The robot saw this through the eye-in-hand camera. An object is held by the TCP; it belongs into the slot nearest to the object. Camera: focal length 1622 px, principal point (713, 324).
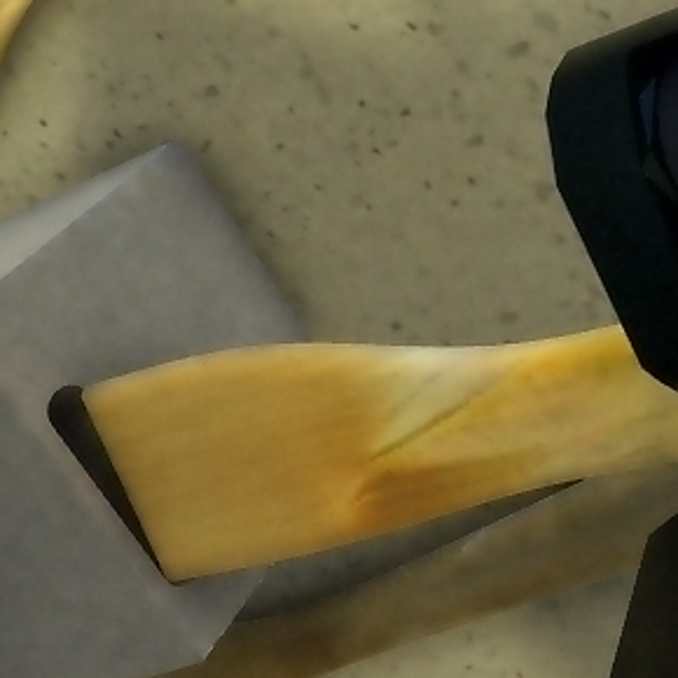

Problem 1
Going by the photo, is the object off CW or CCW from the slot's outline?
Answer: It's off 13° CW.

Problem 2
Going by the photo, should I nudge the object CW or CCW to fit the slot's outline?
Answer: Nudge it 13° CCW.

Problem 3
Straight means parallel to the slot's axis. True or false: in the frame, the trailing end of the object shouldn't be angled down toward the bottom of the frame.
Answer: True

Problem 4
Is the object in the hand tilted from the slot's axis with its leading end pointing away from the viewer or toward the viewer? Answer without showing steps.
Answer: away

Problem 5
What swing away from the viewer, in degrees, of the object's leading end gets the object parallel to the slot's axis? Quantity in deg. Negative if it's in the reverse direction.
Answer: -8

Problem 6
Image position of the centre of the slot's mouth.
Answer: (127, 487)

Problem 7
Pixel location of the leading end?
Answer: (130, 484)

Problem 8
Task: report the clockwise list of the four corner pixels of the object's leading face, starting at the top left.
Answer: (73, 393), (96, 381), (185, 572), (163, 586)

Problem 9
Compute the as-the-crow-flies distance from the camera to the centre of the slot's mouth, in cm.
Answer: 30.6 cm

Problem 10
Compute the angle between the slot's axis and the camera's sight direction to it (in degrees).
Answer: 46°

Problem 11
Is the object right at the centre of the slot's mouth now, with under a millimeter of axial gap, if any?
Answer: yes

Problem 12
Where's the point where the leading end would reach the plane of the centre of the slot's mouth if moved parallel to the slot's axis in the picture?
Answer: (127, 485)

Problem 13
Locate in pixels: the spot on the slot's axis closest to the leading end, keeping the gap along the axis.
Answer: (130, 486)

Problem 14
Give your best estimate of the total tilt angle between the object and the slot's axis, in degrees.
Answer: 9°
